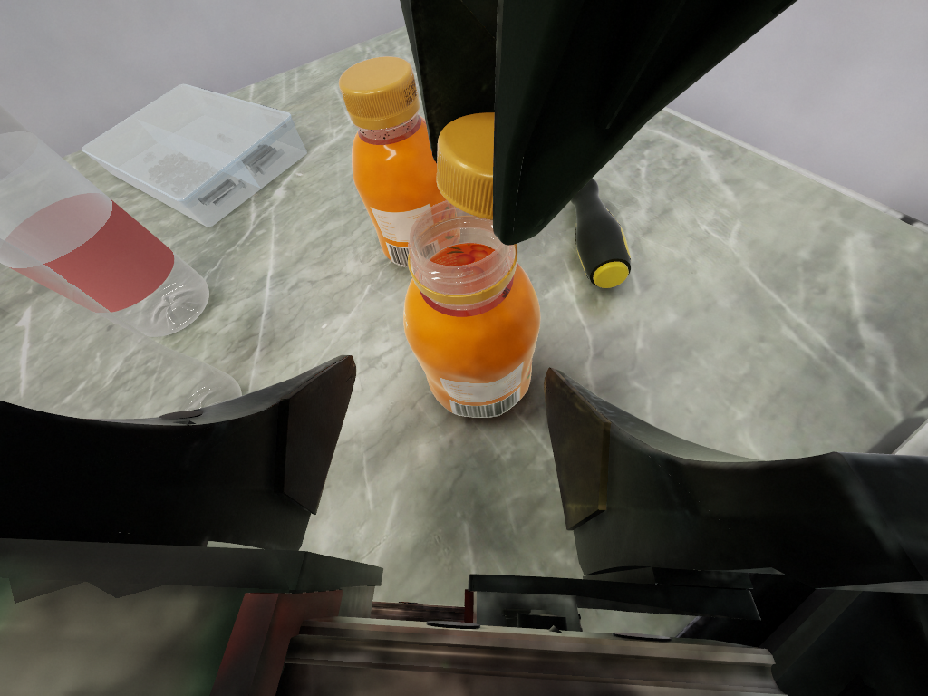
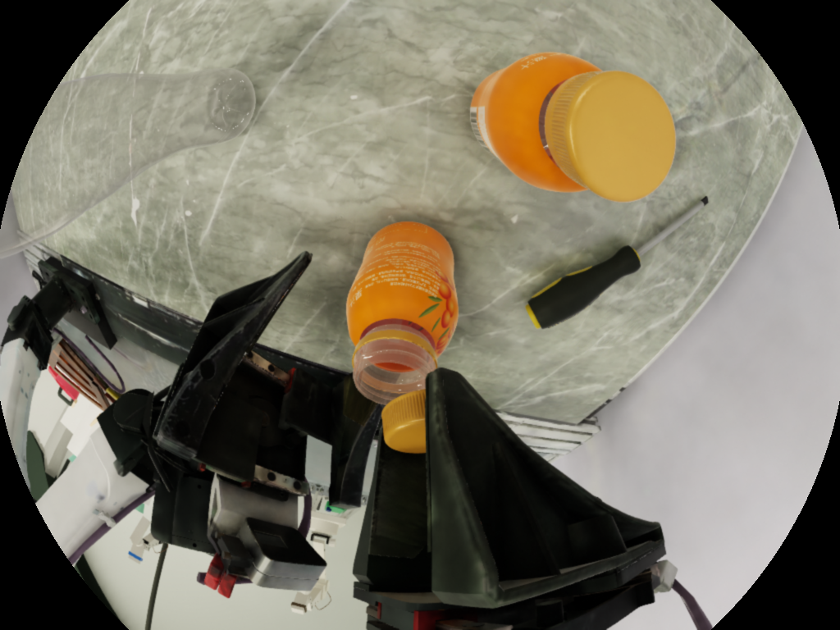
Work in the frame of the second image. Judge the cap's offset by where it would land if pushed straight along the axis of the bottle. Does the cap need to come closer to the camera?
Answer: Yes.
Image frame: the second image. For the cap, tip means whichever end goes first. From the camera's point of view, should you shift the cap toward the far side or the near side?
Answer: The near side
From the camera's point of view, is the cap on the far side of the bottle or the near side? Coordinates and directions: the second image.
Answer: The far side
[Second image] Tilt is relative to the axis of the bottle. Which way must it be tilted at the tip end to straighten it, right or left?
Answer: right
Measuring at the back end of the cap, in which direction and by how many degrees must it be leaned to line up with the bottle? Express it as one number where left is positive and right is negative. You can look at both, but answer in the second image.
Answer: +10°
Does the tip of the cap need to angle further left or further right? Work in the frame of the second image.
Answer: Further right
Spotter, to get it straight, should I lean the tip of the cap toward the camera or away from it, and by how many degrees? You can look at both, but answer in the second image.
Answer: Away from the camera, 5°
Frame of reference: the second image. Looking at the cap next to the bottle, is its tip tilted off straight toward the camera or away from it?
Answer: Its tip is tilted off toward the camera.
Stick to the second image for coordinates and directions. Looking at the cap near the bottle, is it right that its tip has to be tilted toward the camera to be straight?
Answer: No
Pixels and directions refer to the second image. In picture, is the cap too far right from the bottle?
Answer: Yes
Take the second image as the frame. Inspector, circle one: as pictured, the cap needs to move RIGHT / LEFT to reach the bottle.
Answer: Left
